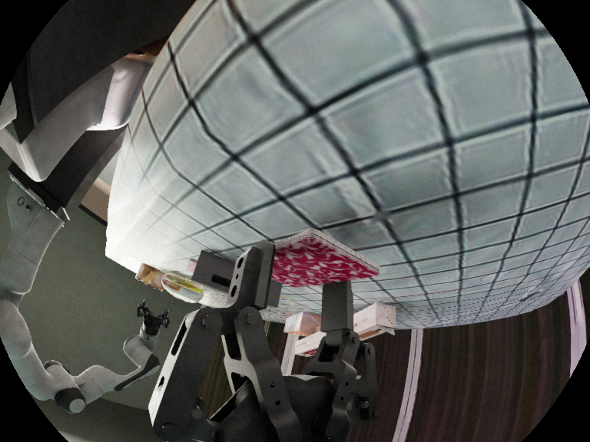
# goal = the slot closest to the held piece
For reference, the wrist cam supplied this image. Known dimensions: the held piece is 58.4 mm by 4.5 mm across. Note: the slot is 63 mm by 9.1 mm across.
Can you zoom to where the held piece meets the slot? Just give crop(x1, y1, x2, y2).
crop(200, 100, 440, 340)
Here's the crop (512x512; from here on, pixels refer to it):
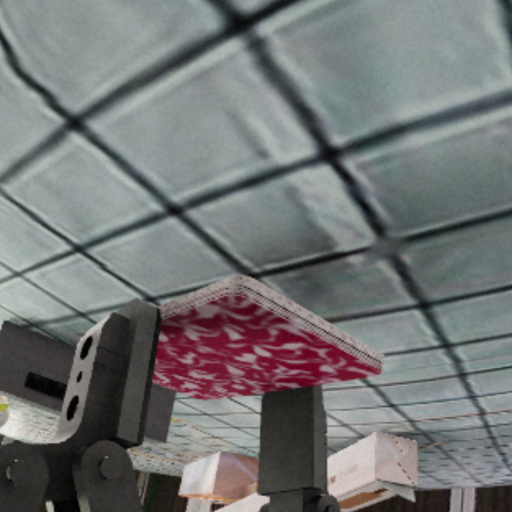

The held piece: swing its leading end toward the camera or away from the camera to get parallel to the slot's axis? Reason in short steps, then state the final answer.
Leading end at (141, 372)
50 mm back along its center line: (225, 354)
If it were straight, that would be at (203, 341)
The difference has a component of 14.0 px away from the camera
At about 2.86 px/mm, that's 14.0 / 2.86 = 4.9 mm
Its tail end leans asin(4.9 / 50) = 6° that way, so its leading end points toward the camera
Answer: Away

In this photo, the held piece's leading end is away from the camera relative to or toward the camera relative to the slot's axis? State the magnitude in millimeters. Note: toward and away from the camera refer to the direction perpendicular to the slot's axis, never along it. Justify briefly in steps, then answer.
Leading end at (141, 372), slot at (79, 397)
Gap along the axis ≈ 89.5 mm
Pushed straight in, it lands at (85, 400)
Its miss has a component of 3.7 px away from the camera
Scale that way ≈ 1.7 px/mm
Offset = 3.7 / 1.7 = 2.2 mm
Answer: Away, 2.2 mm

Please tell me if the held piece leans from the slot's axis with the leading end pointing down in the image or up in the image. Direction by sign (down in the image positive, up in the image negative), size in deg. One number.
-8

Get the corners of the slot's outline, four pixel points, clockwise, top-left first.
(28, 371), (133, 406), (129, 421), (23, 386)

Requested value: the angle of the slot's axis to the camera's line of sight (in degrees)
15°

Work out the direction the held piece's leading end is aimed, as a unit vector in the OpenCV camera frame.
[-0.60, 0.30, 0.74]

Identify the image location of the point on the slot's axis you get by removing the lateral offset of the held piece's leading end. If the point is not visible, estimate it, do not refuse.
(133, 368)
